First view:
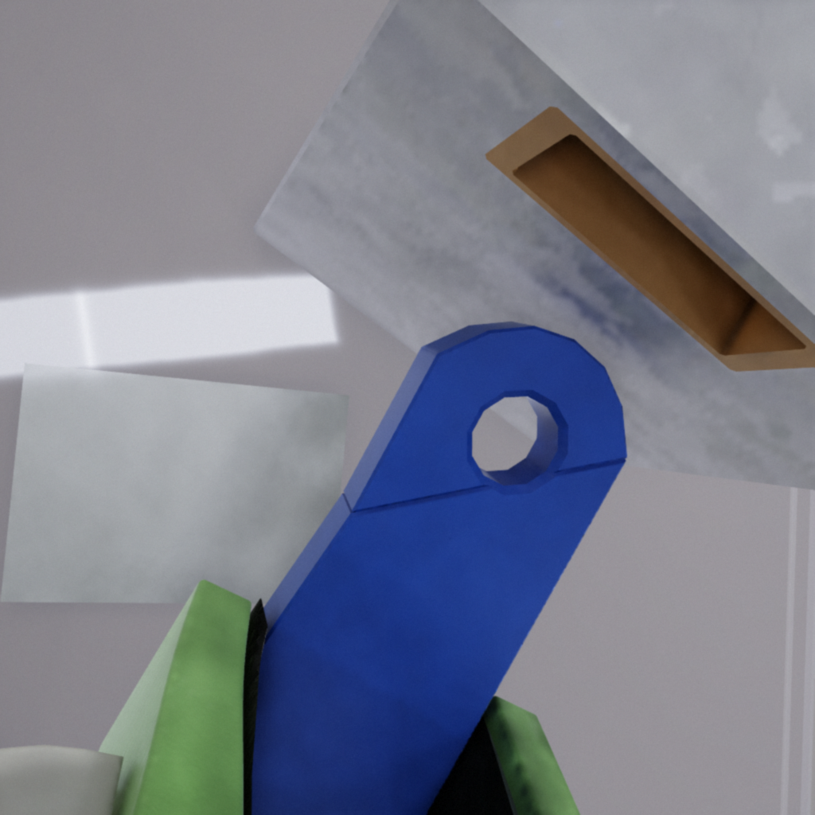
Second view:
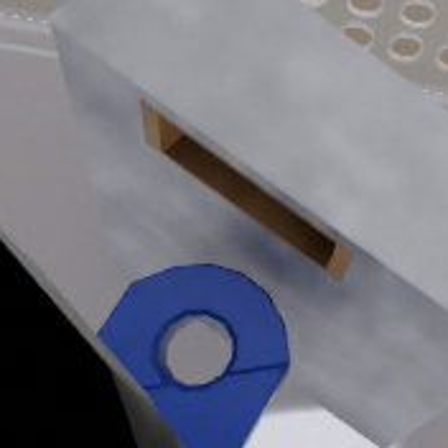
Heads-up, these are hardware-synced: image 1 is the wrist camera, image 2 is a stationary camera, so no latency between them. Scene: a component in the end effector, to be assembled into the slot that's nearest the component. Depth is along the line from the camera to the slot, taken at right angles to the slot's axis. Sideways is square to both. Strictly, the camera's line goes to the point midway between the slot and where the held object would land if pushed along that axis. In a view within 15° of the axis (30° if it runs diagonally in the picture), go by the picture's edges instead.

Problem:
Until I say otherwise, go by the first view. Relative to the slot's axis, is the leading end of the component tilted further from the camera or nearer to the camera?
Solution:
nearer

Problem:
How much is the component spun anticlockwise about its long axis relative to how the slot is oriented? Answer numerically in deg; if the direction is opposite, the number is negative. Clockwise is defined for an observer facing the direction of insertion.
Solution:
1

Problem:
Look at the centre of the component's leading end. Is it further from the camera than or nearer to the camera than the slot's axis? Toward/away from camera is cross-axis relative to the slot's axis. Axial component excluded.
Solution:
further

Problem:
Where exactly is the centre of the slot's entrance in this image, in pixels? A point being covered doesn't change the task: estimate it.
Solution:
[657, 258]

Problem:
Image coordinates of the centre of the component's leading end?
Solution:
[563, 338]

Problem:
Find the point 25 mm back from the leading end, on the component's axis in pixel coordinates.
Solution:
[443, 538]

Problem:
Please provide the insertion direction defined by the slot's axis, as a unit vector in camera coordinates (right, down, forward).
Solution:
[0.53, -0.83, 0.18]

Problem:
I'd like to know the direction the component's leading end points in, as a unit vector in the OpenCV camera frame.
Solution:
[0.51, -0.86, -0.05]

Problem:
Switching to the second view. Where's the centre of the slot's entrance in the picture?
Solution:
[246, 195]

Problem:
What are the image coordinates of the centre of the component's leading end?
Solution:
[248, 278]

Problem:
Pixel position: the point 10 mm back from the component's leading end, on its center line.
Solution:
[206, 339]

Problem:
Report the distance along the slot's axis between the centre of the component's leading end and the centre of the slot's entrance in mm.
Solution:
3 mm

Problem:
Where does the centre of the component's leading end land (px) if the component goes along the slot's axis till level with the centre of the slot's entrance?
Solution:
[263, 261]

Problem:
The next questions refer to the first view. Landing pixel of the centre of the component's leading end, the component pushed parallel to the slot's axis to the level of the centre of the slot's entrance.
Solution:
[579, 312]

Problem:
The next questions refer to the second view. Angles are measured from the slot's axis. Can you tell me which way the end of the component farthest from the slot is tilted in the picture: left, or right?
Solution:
Right
